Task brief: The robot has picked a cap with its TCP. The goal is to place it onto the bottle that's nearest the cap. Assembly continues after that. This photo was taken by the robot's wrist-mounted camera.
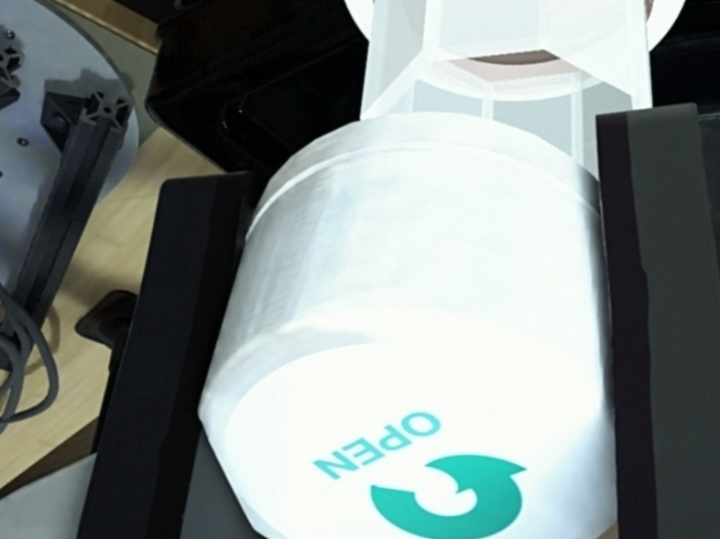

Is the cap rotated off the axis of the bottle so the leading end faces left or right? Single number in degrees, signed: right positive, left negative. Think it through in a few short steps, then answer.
Leading end at (441, 265)
20 mm back along its center line: (421, 455)
If it were straight, that would be at (426, 492)
The difference has a component of 4.2 px left
At about 14.01 px/mm, that's 4.2 / 14.01 = 0.3 mm
Its back end leans asin(0.3 / 20) = 1° that way, so its leading end points right
=> 1
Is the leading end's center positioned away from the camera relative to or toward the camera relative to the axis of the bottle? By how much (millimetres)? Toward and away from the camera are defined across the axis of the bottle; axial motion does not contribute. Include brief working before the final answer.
Leading end at (441, 265), bottle at (510, 142)
Gap along the axis ≈ 9.4 mm
Pushed straight on, it lands at (447, 175)
Its miss has a component of 35.8 px away from the camera
Scale that way ≈ 7.41 px/mm
Offset = 35.8 / 7.41 = 4.8 mm
=> Away, 4.8 mm
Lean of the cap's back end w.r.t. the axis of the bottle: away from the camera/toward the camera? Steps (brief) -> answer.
If it were straight, the cap would be seen about 56° from end-on
It's seen about 42° from end-on
Its back end leans 56 - 42 = 14° toward the camera, so its leading end points away from the camera
=> Toward
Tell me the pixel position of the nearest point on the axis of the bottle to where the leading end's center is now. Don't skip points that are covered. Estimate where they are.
(507, 234)
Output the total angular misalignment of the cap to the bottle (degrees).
14°
